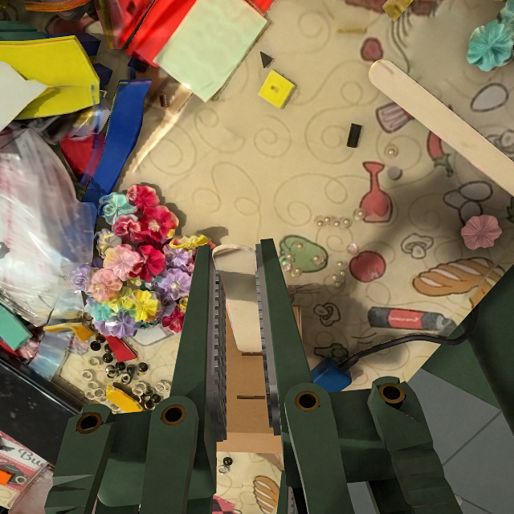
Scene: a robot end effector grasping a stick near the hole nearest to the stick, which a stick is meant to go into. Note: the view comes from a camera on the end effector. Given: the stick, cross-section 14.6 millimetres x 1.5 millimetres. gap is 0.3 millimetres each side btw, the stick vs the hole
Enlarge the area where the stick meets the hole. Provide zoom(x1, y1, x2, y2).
zoom(180, 270, 290, 380)
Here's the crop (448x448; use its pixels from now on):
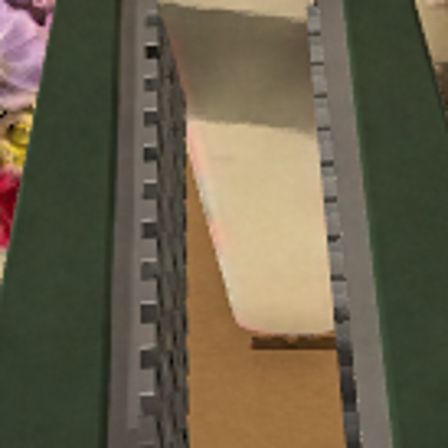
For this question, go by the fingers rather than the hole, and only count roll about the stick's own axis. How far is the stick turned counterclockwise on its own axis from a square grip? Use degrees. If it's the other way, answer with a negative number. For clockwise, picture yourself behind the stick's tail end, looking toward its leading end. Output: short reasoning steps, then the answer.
Across its leading end, its midline runs from (258, 329) to (322, 331)
Square in the fingers, that would run from (258, 333) to (322, 327)
So it's rolled about 6° clockwise
Answer: -6
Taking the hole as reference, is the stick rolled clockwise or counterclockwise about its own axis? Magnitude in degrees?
1 deg counterclockwise
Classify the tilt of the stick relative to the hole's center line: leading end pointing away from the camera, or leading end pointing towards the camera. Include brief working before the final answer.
Leading end at (290, 330)
50 mm back along its center line: (272, 228)
If it were straight, that would be at (246, 108)
The difference has a component of 108.7 px towards the camera
At about 6.63 px/mm, that's 108.7 / 6.63 = 16.4 mm
Its tail end leans asin(16.4 / 50) = 19° that way, so its leading end points away from the camera
Answer: Away
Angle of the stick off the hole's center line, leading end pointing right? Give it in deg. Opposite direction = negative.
0
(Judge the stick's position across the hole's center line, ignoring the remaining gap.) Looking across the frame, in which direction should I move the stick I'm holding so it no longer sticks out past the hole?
To the right.
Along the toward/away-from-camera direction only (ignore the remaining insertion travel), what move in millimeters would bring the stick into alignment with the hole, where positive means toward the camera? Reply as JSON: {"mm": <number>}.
{"mm": 2.4}
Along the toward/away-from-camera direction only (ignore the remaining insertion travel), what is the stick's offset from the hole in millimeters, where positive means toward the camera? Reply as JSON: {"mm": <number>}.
{"mm": -2.4}
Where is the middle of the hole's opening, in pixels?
(304, 343)
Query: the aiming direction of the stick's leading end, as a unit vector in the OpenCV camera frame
[0.03, 0.42, 0.91]
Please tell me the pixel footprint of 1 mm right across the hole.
7.2
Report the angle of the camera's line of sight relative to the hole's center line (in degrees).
33
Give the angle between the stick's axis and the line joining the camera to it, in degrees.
14
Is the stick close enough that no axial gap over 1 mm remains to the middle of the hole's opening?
Yes
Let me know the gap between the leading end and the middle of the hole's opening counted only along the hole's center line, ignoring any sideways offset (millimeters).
0.2
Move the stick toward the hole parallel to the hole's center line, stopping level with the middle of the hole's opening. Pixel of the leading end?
(290, 331)
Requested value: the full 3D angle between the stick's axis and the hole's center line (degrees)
19
